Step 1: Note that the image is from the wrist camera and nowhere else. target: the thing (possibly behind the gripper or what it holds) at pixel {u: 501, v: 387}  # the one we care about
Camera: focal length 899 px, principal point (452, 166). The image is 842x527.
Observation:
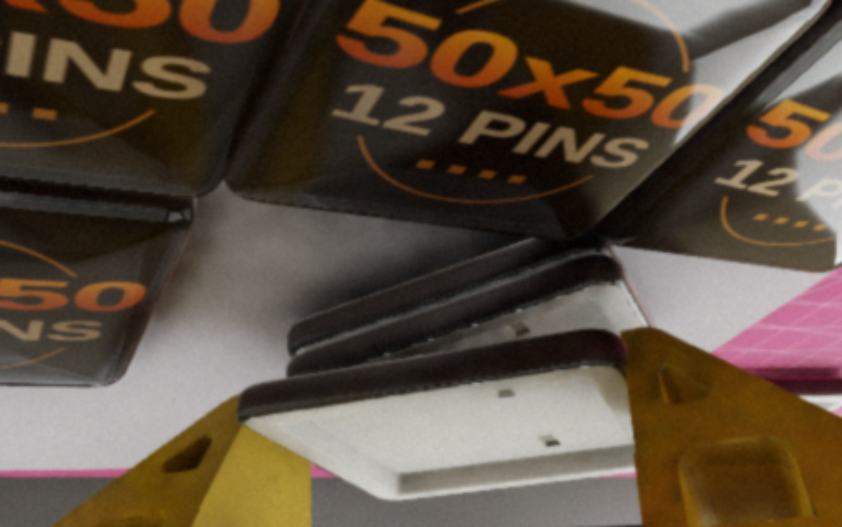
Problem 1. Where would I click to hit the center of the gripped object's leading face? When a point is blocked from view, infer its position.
(475, 402)
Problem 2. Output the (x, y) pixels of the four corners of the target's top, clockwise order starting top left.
(273, 388), (622, 273), (684, 386), (417, 466)
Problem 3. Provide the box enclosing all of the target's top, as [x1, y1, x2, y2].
[273, 273, 684, 466]
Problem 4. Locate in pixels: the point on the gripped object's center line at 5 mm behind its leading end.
(476, 437)
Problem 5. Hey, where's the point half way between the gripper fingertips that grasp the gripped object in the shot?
(450, 377)
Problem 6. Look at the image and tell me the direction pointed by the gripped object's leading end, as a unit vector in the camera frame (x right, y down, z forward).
[-0.03, -0.84, 0.55]
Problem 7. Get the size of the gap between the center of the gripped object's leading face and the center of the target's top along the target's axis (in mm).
5
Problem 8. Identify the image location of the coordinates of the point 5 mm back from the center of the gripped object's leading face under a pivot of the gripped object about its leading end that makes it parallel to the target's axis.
(481, 436)
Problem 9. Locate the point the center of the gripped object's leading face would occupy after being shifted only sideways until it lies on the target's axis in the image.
(507, 418)
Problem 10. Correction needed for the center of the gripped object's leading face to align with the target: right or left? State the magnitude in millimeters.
4 mm right
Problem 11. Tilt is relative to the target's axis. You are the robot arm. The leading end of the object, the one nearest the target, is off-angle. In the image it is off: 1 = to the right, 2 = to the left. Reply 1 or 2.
1
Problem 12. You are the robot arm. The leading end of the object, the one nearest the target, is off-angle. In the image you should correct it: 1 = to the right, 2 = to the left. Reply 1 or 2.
2
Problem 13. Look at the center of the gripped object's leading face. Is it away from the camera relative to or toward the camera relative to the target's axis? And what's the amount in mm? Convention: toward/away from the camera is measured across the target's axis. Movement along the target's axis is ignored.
10 mm toward
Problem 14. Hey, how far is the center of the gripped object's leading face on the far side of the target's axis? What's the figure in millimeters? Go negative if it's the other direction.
-10
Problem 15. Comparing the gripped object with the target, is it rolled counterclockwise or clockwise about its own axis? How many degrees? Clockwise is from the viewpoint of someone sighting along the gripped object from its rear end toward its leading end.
2° clockwise
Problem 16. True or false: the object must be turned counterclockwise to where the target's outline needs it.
True
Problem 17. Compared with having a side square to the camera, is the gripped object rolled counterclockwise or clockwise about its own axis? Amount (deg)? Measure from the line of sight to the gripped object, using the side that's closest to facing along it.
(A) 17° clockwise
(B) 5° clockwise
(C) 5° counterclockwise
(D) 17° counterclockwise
D
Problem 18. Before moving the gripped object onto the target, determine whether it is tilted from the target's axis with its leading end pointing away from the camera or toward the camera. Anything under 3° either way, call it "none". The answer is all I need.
none
